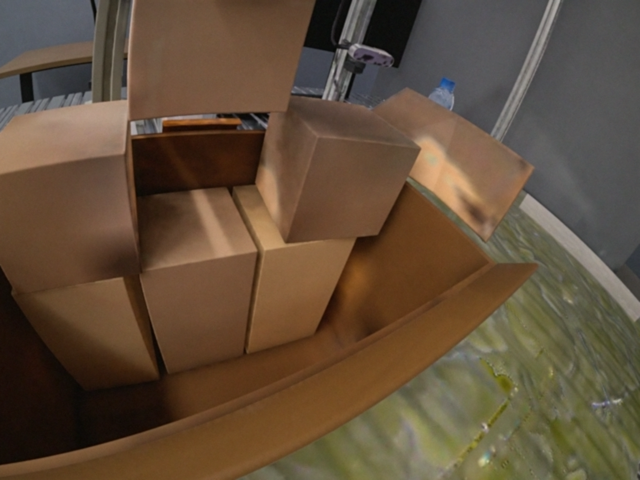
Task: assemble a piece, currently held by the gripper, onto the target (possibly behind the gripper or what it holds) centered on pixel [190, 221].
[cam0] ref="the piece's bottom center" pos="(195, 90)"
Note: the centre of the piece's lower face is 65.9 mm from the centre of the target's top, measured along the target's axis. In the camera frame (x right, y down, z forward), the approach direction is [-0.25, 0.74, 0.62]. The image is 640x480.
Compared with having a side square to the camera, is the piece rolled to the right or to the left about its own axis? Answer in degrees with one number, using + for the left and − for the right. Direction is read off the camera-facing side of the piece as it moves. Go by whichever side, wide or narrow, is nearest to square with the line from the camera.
-13
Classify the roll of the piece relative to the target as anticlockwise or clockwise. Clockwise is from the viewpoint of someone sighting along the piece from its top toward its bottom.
Anticlockwise
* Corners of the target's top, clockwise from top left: (135, 196), (227, 186), (259, 250), (141, 271)
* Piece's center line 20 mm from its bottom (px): (201, 41)
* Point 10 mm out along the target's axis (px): (190, 204)
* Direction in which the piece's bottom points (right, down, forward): [-0.25, 0.73, 0.64]
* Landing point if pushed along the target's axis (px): (189, 221)
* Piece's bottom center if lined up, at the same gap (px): (196, 90)
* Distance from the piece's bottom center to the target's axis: 0 mm
